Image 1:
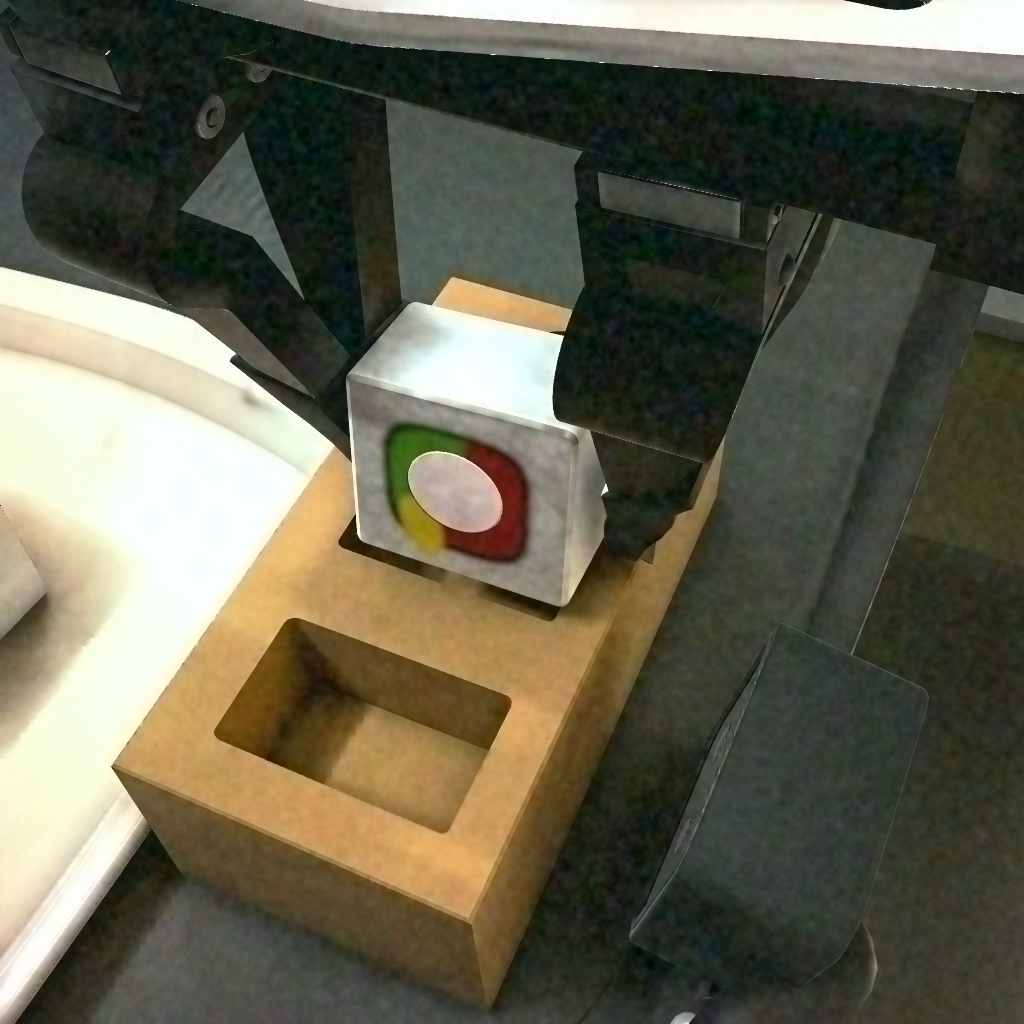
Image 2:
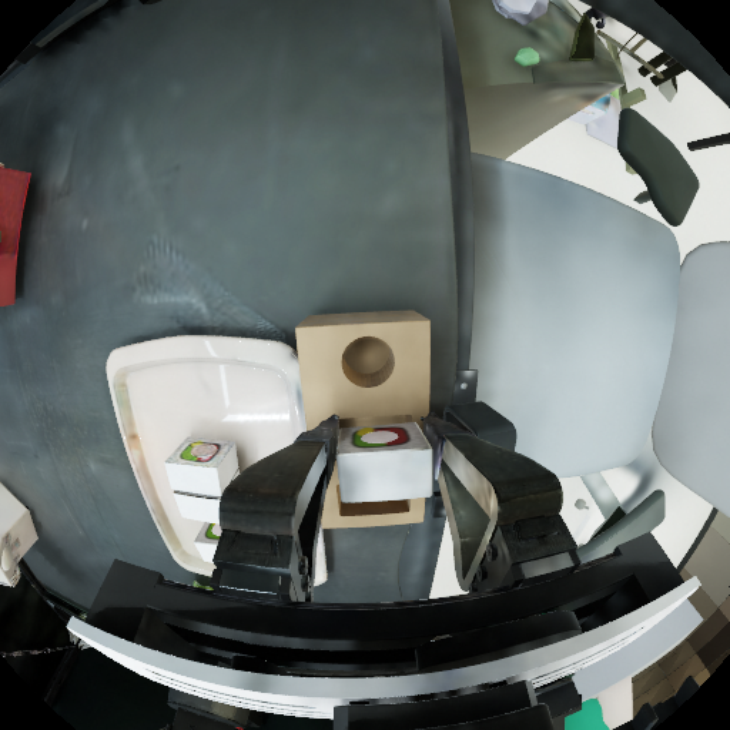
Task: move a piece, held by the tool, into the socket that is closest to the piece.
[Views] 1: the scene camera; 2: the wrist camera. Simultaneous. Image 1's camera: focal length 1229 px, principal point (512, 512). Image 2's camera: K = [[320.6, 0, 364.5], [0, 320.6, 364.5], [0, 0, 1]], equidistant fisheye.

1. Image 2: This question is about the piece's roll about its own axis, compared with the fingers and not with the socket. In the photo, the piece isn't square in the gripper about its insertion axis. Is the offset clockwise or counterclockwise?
Counterclockwise
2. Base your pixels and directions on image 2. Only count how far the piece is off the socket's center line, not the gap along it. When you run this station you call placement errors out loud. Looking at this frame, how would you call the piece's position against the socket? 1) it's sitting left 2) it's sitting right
2
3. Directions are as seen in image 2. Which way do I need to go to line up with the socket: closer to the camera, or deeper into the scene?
Closer to the camera.
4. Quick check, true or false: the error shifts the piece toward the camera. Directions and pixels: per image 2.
False
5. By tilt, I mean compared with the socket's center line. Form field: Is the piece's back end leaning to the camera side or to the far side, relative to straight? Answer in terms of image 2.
The back end leans 9° to the camera side.
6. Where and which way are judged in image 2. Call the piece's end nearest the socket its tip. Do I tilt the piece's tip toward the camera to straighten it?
Yes.
